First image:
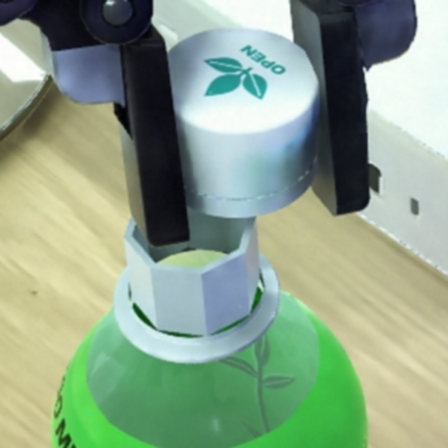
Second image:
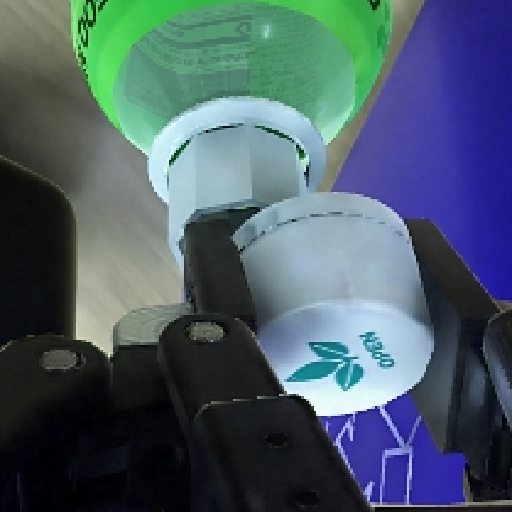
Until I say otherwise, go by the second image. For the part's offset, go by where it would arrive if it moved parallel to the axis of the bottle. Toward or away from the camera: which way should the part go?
Away from the camera
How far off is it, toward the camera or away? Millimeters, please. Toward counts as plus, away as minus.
+5 mm
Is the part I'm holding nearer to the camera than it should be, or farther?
It's nearer than it should be.
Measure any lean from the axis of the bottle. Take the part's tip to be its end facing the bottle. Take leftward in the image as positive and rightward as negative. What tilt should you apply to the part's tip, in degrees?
-3°
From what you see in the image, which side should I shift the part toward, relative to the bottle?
The left
